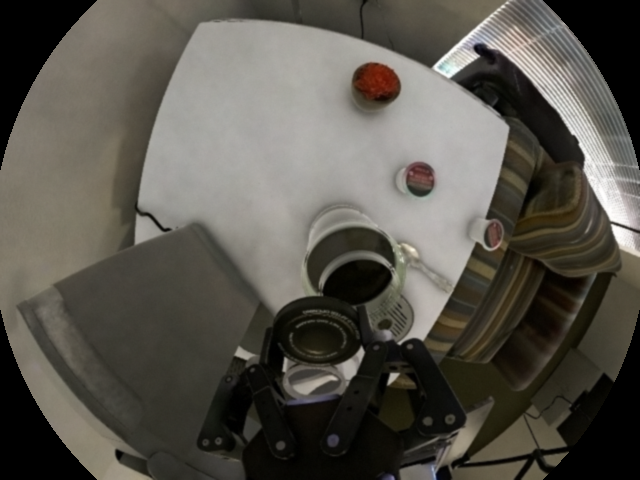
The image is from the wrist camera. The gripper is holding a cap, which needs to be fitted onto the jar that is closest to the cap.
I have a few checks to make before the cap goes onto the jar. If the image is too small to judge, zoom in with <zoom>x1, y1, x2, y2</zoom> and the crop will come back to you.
<zoom>200, 150, 450, 400</zoom>
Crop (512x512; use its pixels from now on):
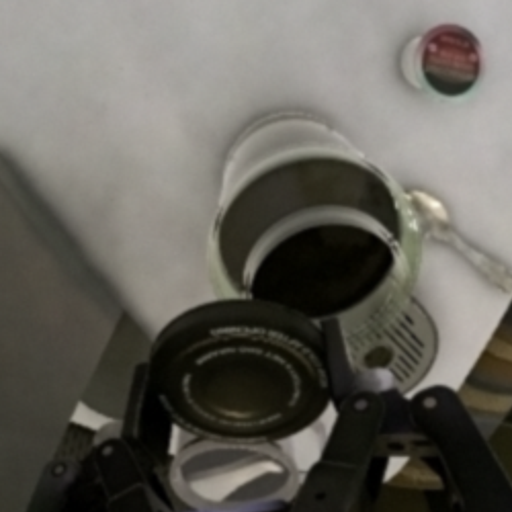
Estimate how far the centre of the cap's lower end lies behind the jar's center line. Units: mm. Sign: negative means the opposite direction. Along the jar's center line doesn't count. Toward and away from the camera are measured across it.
24
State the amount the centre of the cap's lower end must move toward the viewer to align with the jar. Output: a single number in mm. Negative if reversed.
24
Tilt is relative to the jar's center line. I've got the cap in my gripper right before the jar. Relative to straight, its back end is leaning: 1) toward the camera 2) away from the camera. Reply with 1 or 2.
2
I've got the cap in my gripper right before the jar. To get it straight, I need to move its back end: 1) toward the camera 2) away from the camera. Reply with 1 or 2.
1
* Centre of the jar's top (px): [329, 299]
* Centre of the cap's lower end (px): [242, 372]
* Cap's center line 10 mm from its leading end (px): [241, 391]
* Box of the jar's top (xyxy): [242, 217, 411, 367]
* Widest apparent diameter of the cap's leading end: 185 px
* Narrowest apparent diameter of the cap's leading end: 130 px
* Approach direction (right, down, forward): [0.02, -0.26, 0.97]
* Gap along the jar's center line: 5 mm
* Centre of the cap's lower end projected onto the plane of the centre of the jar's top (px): [242, 364]
